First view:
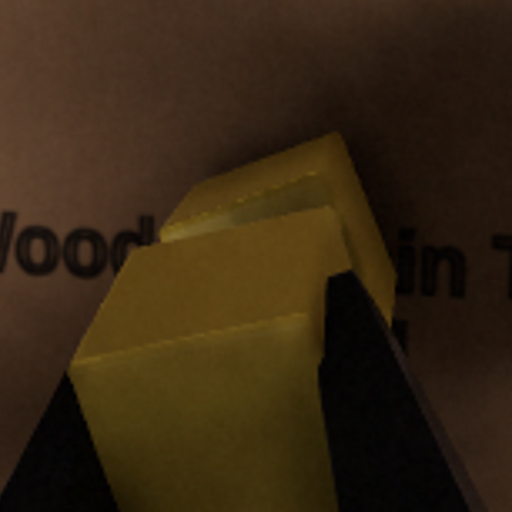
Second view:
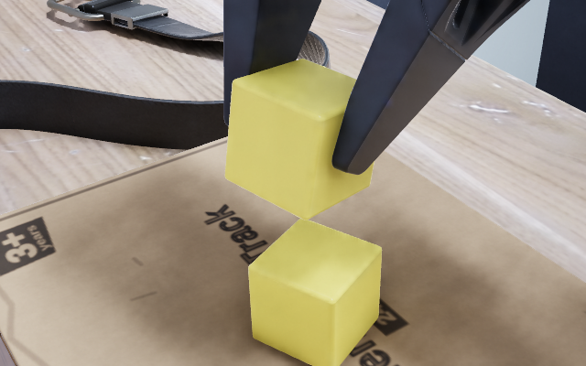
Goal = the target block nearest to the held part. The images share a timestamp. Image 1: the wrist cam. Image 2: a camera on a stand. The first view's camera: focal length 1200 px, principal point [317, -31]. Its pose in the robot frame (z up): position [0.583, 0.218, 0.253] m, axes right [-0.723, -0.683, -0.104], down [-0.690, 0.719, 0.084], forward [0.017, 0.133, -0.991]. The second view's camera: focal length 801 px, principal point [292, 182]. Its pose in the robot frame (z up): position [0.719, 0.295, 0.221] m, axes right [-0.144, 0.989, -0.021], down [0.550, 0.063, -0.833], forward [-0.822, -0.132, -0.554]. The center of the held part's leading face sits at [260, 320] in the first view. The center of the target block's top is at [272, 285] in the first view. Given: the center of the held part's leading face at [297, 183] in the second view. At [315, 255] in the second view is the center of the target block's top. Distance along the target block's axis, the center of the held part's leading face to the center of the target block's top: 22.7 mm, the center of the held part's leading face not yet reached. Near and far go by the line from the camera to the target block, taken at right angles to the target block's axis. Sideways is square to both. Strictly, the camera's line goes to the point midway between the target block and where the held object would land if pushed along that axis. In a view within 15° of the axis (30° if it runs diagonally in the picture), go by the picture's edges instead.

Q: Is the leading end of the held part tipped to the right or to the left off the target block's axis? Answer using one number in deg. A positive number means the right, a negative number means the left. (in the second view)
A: -8

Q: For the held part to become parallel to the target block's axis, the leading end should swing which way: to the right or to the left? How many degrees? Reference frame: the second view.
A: Right, 8°

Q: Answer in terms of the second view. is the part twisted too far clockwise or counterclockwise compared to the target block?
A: clockwise

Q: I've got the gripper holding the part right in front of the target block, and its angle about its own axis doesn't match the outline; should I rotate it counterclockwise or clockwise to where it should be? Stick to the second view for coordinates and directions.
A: Rotate it 7° counterclockwise.

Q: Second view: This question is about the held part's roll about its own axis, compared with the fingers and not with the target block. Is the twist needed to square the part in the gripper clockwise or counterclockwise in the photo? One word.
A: counterclockwise

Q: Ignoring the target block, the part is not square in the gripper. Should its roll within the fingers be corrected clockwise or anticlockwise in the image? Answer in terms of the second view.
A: Anticlockwise

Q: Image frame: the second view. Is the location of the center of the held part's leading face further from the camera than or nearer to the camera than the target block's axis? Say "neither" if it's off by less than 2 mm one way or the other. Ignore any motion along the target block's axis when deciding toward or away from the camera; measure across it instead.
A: neither

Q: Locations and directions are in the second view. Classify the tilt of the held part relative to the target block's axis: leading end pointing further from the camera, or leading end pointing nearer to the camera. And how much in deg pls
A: Nearer, 5°
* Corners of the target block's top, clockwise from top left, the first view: [154, 230], [324, 168], [392, 341], [222, 400]
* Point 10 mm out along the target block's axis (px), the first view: [261, 312]
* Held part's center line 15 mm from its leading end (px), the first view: [239, 394]
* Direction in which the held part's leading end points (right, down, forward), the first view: [0.11, -0.24, 0.96]
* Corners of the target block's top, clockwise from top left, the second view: [245, 266], [300, 215], [384, 245], [333, 302]
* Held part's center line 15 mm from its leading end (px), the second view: [305, 126]
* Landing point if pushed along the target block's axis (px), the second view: [299, 257]
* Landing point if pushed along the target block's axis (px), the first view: [285, 259]

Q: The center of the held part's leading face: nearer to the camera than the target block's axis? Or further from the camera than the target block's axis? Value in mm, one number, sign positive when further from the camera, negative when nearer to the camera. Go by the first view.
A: -4.2
